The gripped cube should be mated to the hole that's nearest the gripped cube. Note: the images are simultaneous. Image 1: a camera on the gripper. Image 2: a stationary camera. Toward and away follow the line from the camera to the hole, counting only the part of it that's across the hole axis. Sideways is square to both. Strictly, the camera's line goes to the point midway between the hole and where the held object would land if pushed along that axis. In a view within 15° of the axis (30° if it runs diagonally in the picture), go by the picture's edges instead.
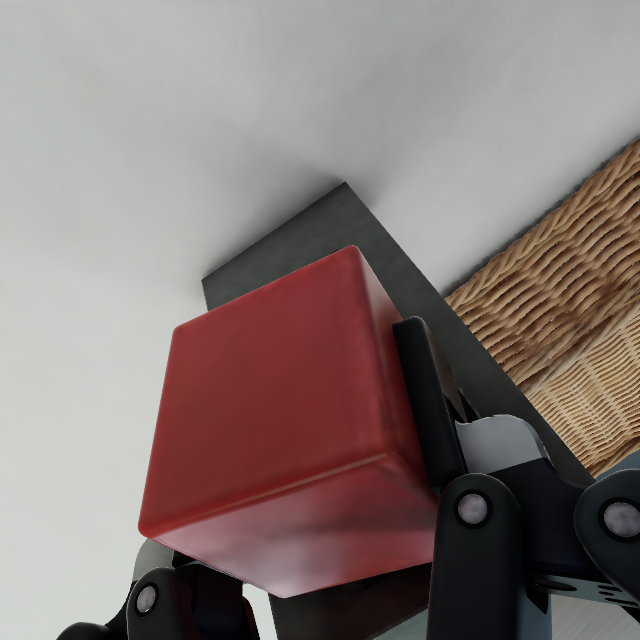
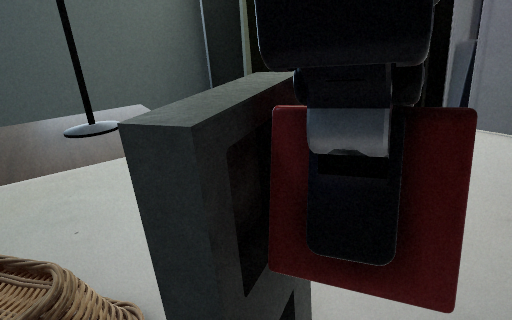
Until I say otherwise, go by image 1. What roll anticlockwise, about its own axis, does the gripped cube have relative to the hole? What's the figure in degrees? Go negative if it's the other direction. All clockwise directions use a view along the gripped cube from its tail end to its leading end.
-15
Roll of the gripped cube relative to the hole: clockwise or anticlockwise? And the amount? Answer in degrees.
15° clockwise
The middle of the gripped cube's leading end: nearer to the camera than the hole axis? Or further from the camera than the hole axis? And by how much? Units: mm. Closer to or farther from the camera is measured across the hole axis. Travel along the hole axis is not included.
0.5 mm nearer
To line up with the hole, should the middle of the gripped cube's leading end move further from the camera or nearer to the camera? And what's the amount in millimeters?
0.5 mm further
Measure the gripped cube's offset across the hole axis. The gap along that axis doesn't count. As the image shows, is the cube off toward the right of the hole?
No
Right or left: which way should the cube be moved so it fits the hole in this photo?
right
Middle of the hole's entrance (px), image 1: (394, 458)
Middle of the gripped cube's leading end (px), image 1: (362, 473)
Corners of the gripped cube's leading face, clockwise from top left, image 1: (278, 421), (432, 364), (485, 550), (281, 601)
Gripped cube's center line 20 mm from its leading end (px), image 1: (325, 439)
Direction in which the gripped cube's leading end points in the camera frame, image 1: [0.47, 0.59, 0.65]
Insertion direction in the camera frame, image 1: [0.47, 0.59, 0.65]
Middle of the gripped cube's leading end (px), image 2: (295, 177)
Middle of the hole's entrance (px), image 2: (269, 192)
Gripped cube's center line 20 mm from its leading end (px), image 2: (352, 183)
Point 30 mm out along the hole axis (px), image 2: (358, 204)
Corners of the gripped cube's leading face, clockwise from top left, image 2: (270, 105), (316, 107), (311, 223), (265, 272)
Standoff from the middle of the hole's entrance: 6.8 mm
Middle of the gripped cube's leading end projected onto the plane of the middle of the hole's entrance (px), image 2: (277, 175)
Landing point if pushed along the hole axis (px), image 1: (373, 483)
